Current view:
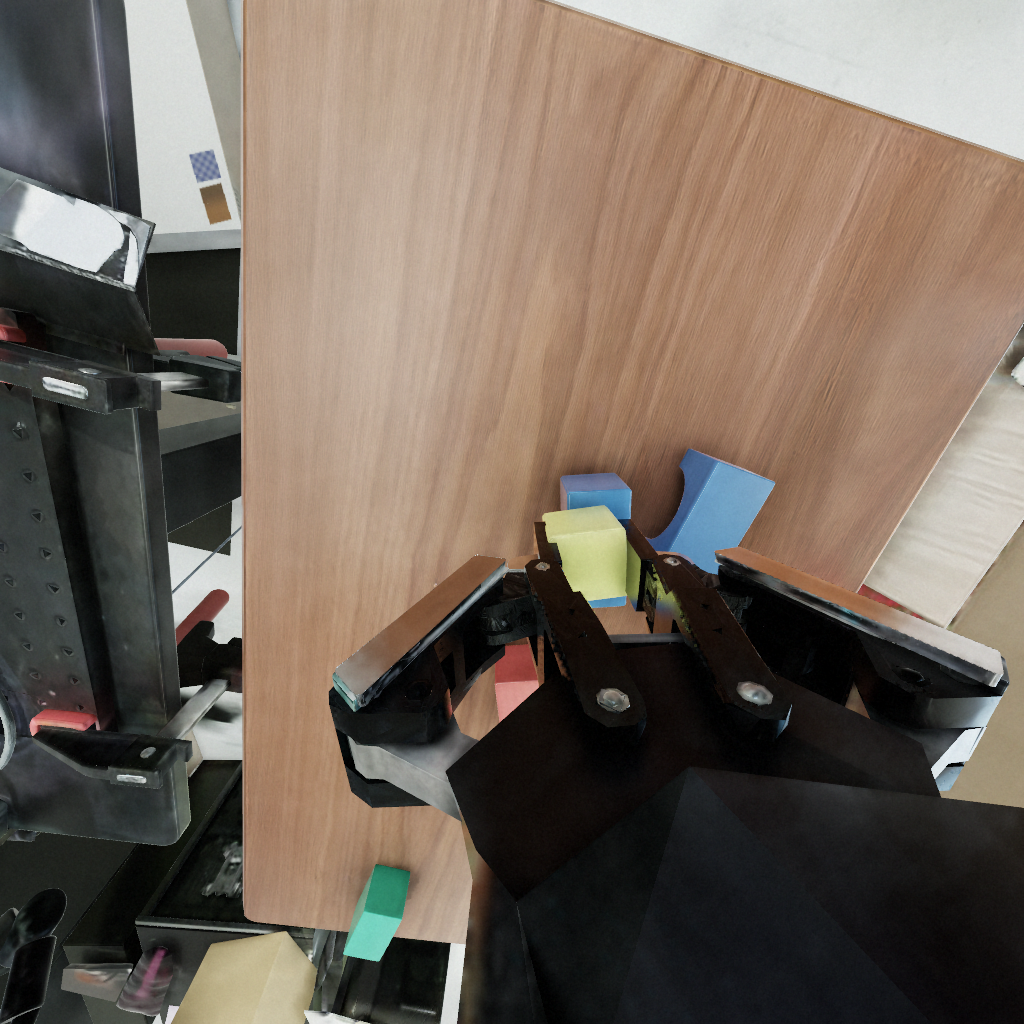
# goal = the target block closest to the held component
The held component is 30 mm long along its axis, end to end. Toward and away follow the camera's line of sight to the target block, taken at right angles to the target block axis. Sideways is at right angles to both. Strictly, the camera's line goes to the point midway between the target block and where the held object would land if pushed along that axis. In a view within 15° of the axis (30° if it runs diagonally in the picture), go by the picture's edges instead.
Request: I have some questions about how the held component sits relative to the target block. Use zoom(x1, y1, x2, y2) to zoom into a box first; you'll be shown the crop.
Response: zoom(440, 430, 710, 700)
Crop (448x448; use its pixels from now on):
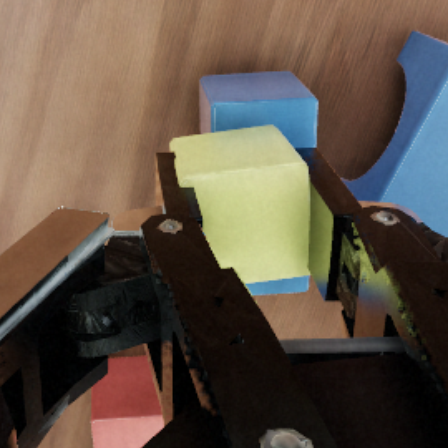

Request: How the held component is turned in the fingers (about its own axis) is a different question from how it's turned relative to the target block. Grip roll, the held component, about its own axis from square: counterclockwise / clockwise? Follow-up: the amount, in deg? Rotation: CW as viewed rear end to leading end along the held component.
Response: 7° counterclockwise

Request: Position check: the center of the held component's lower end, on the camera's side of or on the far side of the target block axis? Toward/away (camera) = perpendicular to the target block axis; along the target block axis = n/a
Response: camera's side

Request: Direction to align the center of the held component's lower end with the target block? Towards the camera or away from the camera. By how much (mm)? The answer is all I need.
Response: 11 mm away

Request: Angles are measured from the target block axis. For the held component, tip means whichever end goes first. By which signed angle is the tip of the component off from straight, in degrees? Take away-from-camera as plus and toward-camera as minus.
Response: +3°

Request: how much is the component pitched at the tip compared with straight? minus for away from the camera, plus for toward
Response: -3°

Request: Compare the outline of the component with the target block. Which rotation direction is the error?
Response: Counterclockwise

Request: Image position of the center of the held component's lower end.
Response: (228, 180)

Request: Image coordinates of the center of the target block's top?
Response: (263, 204)

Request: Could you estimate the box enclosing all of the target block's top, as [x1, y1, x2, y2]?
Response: [211, 97, 320, 299]

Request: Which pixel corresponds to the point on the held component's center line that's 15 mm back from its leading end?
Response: (238, 202)

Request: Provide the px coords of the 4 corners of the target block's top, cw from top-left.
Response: (211, 103), (320, 97), (310, 293), (212, 299)

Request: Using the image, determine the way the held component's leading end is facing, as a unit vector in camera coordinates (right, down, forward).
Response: [-0.01, -0.30, 0.95]

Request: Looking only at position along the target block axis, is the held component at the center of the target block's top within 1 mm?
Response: yes

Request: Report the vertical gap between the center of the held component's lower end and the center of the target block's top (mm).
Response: 1

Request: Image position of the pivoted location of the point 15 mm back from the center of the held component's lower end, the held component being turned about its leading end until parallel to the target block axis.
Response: (238, 205)

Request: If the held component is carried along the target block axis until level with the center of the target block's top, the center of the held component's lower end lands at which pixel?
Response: (227, 178)
